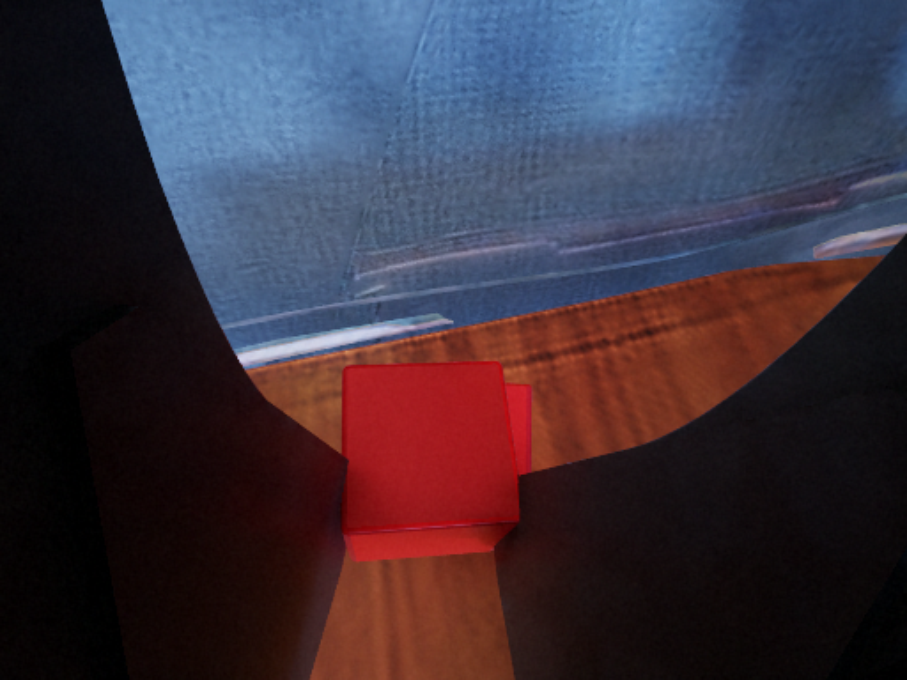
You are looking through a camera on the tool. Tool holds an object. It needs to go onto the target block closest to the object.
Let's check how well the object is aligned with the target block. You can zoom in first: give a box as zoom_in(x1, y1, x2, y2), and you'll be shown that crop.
zoom_in(170, 140, 710, 680)
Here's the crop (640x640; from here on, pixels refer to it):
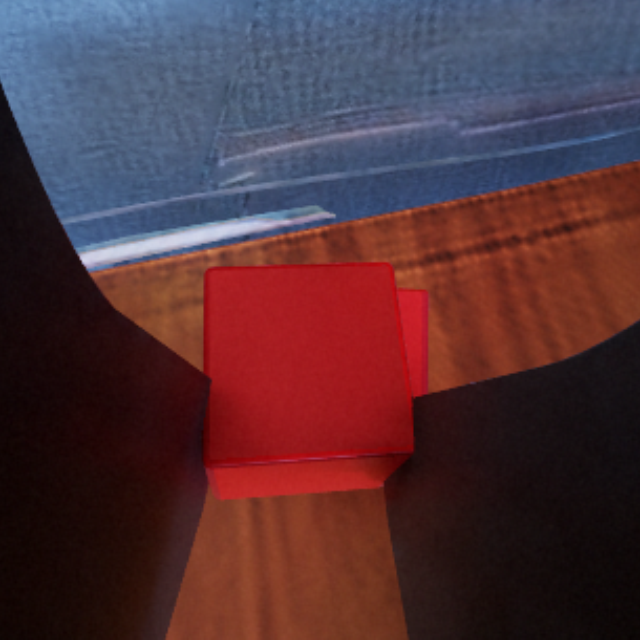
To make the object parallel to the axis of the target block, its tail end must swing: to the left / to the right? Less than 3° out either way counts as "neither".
left
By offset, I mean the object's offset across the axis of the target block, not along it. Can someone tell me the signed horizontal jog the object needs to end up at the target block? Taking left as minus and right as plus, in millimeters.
+15 mm
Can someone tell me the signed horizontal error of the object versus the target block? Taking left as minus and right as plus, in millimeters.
-15 mm
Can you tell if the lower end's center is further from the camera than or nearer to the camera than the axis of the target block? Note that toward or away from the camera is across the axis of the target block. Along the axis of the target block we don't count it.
nearer
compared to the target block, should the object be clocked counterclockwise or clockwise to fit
clockwise
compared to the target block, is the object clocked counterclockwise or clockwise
counterclockwise
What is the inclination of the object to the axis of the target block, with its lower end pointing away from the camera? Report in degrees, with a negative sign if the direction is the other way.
+5
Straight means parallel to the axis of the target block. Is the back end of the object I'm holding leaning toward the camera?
Yes.
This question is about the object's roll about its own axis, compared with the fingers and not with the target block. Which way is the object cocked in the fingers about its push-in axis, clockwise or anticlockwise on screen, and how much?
anticlockwise, 9°
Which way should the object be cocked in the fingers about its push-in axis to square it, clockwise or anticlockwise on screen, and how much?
clockwise, 9°
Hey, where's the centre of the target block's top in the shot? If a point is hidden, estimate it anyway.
(359, 345)
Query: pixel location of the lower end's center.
(295, 408)
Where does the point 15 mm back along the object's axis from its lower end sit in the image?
(300, 383)
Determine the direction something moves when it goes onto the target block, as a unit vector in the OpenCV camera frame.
[0.06, 0.54, 0.84]
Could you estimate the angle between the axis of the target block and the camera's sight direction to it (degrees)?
24°
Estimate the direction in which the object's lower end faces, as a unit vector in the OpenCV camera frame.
[-0.11, 0.49, 0.86]
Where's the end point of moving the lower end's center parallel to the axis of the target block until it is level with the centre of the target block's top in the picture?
(303, 431)
